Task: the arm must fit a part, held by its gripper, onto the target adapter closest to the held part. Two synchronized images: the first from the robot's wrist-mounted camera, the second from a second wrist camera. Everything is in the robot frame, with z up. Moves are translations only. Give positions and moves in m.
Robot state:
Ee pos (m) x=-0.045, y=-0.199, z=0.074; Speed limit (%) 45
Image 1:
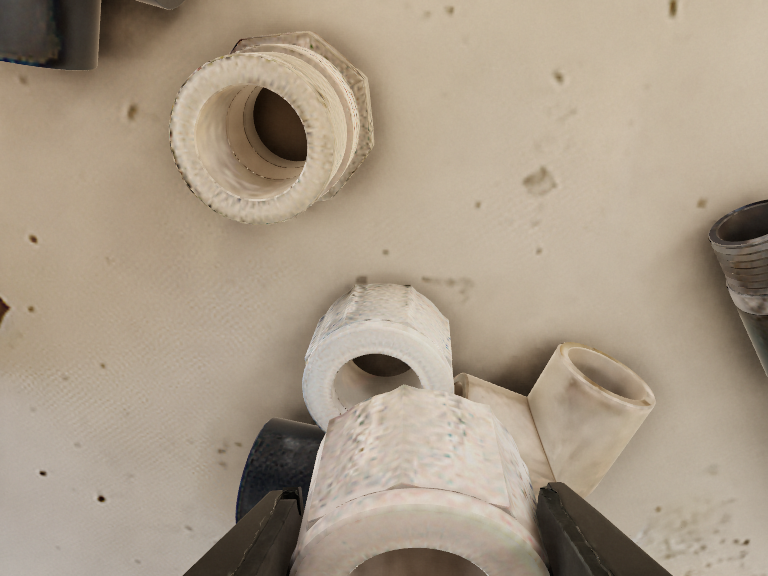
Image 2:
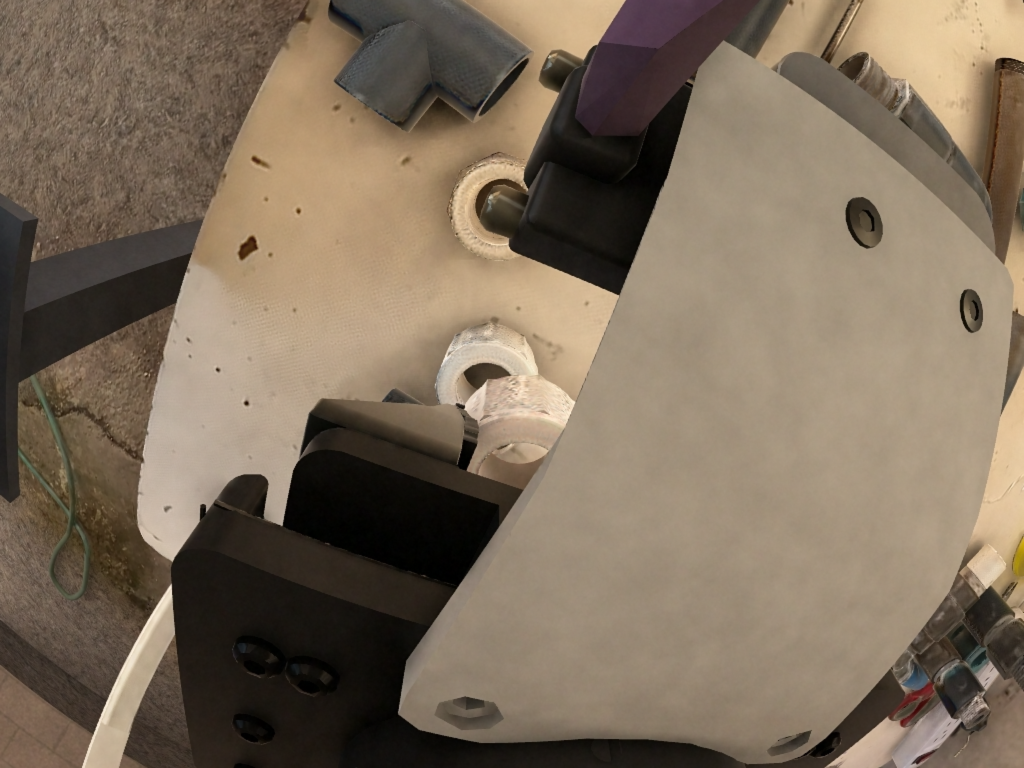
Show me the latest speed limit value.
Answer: 45%

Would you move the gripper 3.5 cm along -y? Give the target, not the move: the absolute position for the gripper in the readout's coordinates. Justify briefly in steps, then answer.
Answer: Now at x=-0.045, y=-0.199, z=0.074
Move by x=0.000, y=-0.035, z=0.000
x: -0.045 + 0.000 = -0.045
y: -0.199 - 0.035 = -0.234
z: 0.074 + 0.000 = 0.074
Final answer: x=-0.045, y=-0.234, z=0.074
